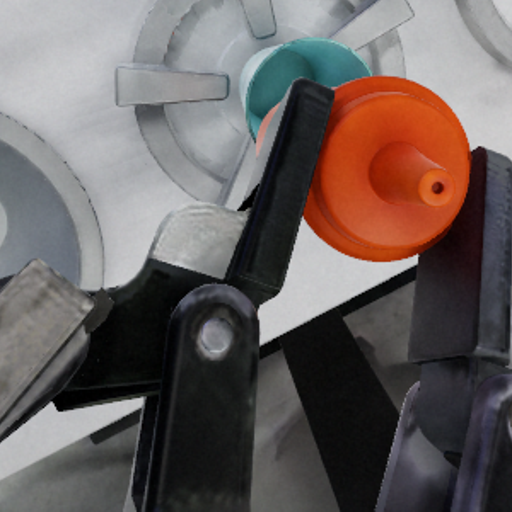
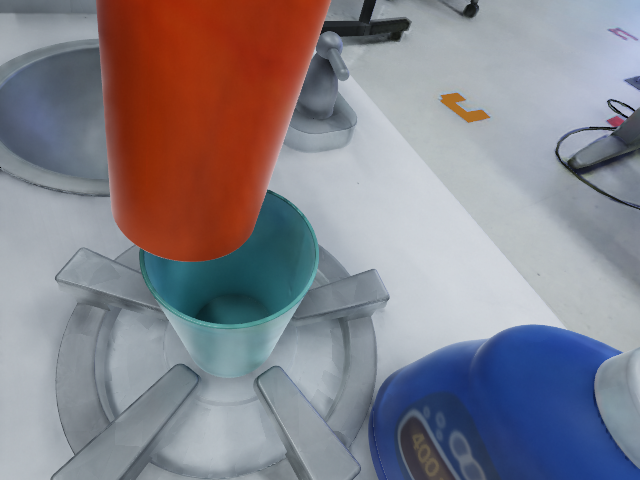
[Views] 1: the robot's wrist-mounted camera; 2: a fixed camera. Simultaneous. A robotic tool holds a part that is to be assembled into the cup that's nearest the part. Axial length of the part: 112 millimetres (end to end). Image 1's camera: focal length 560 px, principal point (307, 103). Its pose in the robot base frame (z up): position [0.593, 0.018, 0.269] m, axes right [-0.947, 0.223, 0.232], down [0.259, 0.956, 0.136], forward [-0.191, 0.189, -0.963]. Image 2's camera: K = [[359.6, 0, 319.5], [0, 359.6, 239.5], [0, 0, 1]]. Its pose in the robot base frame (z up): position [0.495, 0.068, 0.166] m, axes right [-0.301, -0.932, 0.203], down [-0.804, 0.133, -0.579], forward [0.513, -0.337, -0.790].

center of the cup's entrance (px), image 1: (314, 106)
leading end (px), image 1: (307, 146)
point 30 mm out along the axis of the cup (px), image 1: (338, 120)
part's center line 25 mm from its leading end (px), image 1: (322, 150)
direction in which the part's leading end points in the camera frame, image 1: [-0.17, 0.02, 0.99]
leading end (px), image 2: (188, 209)
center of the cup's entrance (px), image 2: (234, 245)
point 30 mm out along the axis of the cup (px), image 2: (236, 166)
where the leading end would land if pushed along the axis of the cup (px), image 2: (191, 229)
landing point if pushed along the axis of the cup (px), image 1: (301, 140)
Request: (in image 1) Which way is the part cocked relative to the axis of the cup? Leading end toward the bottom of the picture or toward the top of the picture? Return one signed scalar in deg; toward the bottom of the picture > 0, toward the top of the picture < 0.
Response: 9
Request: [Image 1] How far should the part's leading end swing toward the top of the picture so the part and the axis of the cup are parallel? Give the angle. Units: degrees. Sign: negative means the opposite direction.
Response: 9
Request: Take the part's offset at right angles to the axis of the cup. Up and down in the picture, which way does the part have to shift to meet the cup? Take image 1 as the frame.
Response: Up
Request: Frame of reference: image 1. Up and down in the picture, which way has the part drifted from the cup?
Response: Down
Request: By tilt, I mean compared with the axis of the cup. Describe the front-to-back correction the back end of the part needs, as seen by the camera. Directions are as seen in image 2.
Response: Leaning toward the camera
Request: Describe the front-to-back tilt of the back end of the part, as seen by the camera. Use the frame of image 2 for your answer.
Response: Leaning away from the camera
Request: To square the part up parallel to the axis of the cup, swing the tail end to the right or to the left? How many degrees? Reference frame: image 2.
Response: 10° left
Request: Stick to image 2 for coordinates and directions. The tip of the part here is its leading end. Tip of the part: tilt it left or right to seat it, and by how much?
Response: Right by 10°
